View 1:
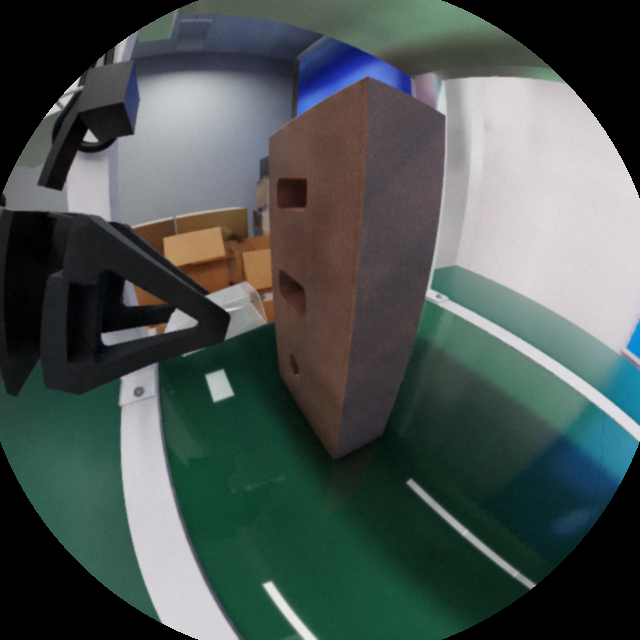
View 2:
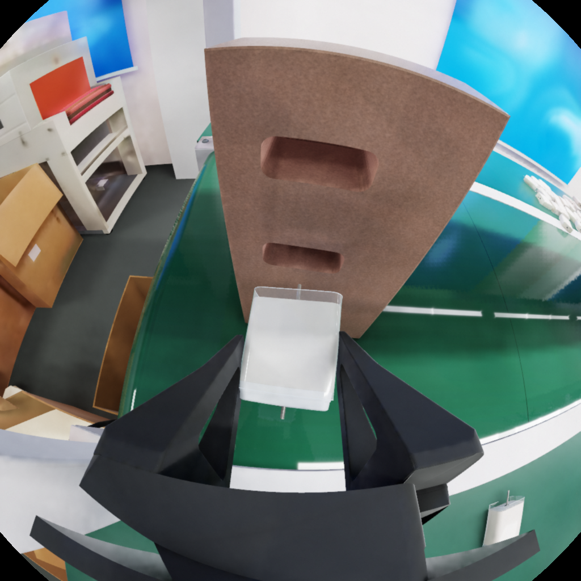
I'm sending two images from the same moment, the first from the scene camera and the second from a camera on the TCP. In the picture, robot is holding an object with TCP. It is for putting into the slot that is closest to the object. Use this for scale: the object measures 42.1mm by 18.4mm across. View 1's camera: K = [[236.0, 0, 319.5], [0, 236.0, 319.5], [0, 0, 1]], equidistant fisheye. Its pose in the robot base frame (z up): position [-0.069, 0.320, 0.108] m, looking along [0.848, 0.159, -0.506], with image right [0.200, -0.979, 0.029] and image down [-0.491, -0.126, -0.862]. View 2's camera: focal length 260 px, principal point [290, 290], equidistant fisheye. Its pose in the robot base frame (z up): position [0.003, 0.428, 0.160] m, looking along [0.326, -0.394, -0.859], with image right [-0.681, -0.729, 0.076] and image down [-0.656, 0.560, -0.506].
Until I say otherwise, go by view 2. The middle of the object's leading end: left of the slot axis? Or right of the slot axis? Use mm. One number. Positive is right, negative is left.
0
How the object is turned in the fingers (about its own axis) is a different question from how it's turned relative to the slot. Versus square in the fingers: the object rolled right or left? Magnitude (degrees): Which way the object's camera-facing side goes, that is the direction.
left, 7°
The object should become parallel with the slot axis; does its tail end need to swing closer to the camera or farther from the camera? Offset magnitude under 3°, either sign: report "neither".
closer
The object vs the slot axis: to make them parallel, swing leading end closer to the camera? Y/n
no
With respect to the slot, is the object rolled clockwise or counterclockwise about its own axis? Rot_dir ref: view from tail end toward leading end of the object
counterclockwise
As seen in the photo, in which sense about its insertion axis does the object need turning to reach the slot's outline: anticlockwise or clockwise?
clockwise
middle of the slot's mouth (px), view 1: [290, 291]
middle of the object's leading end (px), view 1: [265, 296]
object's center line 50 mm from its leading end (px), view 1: [183, 327]
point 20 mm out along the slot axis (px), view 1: [258, 297]
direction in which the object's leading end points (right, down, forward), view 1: [0.87, -0.35, 0.34]
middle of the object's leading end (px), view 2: [299, 284]
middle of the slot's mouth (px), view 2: [302, 258]
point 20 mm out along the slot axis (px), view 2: [298, 291]
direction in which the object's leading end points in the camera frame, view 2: [0.13, -0.92, 0.37]
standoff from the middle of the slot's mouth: 16 mm
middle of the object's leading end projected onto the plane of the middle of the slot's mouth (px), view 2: [303, 258]
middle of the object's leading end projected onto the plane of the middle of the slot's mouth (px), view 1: [291, 291]
